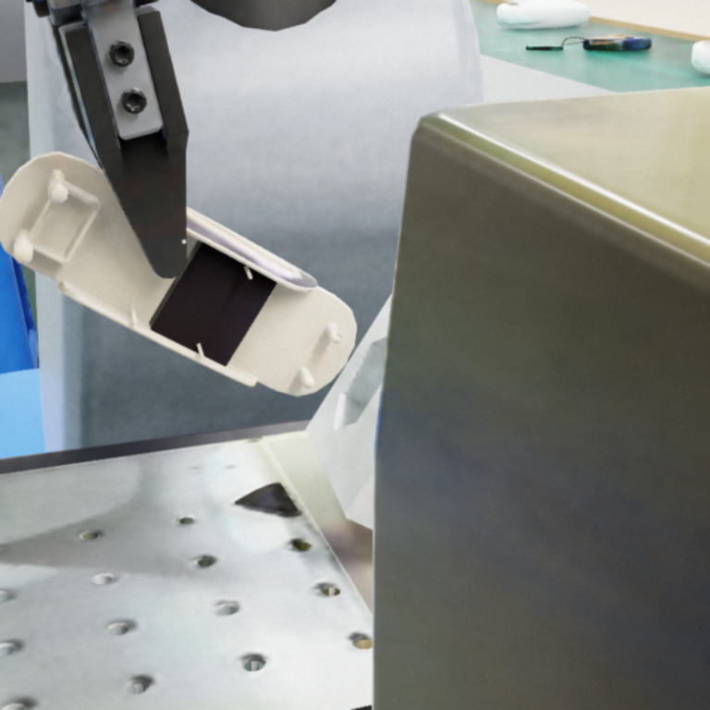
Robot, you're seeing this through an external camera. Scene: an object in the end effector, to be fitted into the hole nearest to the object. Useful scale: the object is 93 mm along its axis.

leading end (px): (344, 363)
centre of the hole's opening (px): (363, 381)
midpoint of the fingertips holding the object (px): (165, 265)
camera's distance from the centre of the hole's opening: 34.2 cm
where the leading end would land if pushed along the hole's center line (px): (367, 375)
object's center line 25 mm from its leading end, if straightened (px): (260, 320)
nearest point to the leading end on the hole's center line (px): (341, 370)
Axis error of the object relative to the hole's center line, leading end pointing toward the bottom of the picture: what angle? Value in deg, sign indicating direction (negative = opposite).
0
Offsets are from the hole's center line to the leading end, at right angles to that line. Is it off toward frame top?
Yes
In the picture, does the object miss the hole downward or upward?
It misses upward in the picture.
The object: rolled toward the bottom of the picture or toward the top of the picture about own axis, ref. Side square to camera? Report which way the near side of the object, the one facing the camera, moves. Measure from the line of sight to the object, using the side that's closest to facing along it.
down
